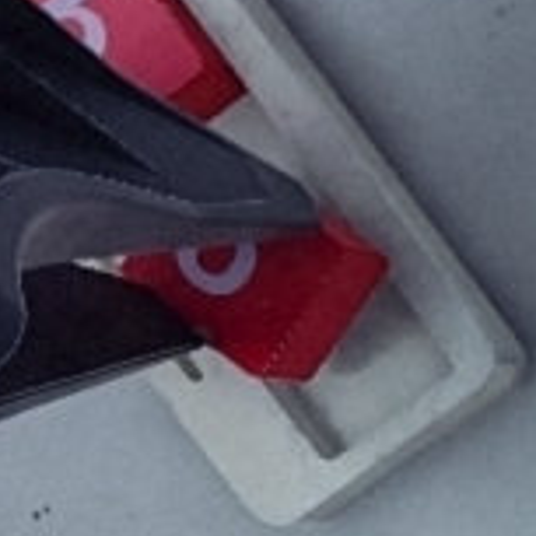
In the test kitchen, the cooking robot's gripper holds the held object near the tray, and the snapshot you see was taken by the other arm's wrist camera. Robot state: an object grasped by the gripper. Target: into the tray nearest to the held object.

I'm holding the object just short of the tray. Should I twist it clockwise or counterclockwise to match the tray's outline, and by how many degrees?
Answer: Clockwise, 17 degrees.
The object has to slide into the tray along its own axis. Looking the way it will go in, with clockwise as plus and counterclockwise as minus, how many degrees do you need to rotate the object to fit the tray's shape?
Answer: +17°
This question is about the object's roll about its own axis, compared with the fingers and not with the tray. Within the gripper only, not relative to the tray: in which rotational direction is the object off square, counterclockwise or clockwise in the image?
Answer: Counterclockwise
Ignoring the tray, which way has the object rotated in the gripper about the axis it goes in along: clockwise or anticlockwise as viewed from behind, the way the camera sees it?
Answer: anticlockwise
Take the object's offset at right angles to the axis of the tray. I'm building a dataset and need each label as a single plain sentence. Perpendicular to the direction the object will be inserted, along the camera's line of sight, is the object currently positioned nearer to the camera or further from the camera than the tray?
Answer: It is positioned nearer to the camera.
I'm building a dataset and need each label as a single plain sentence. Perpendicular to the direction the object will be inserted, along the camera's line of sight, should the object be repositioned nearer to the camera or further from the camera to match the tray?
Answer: It should be repositioned further from the camera.
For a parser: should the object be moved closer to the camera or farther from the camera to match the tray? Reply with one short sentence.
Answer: It should be moved farther from the camera.
